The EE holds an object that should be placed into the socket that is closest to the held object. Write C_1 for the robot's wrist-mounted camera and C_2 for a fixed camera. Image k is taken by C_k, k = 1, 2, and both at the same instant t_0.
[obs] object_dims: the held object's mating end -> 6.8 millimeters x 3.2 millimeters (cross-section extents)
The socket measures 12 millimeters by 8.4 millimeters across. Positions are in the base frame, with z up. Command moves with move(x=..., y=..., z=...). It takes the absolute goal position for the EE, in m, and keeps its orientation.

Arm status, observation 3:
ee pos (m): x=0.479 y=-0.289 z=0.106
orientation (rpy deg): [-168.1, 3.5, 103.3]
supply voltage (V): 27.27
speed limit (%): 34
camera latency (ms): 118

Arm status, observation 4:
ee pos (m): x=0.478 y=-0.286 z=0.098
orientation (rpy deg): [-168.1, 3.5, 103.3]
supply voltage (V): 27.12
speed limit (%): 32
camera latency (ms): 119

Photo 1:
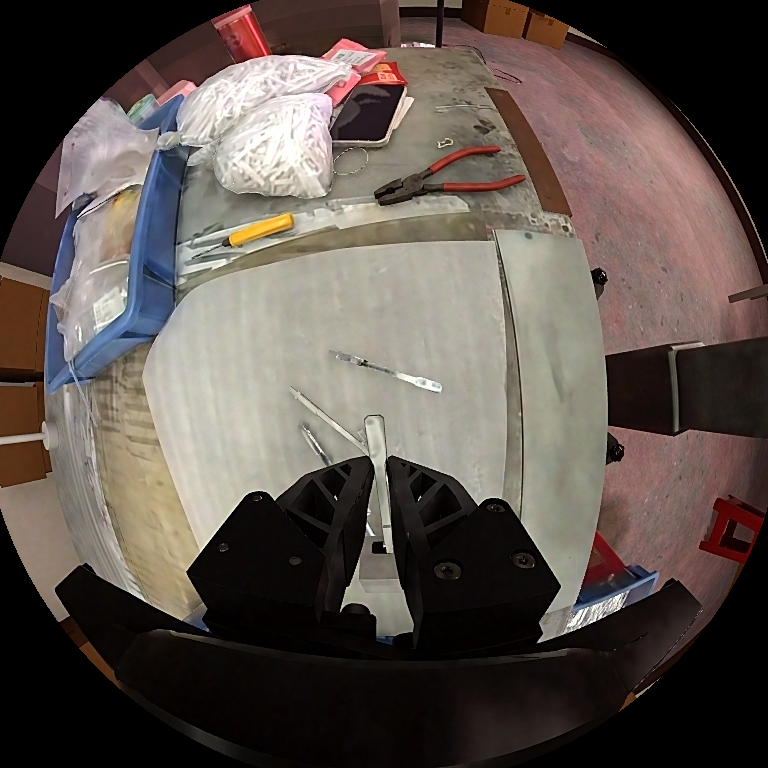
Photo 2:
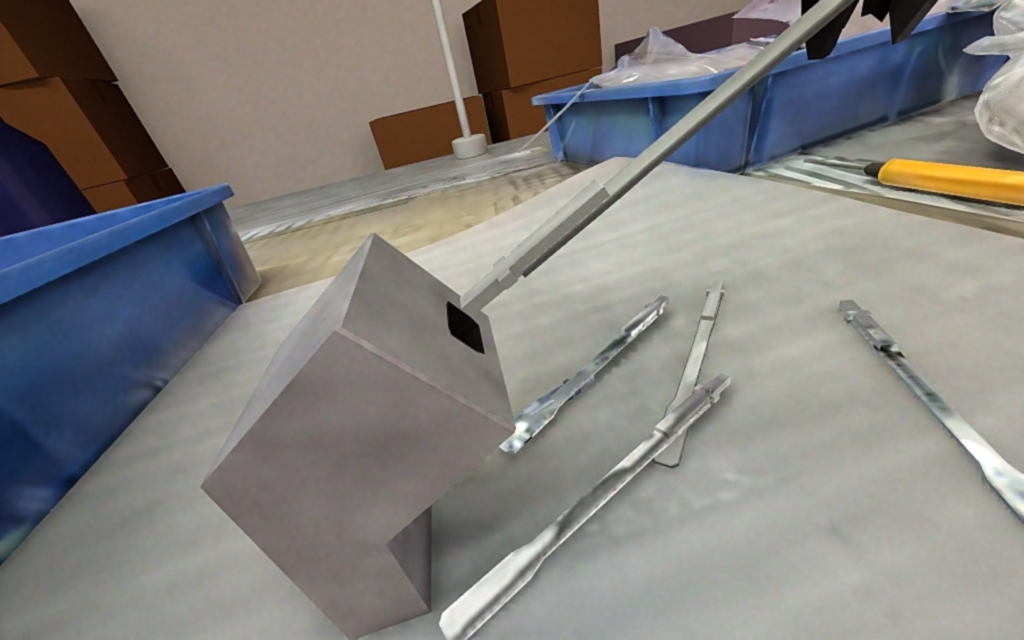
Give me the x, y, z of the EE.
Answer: x=0.478 y=-0.286 z=0.098

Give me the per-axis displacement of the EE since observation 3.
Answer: x=-0.001 y=0.003 z=-0.008
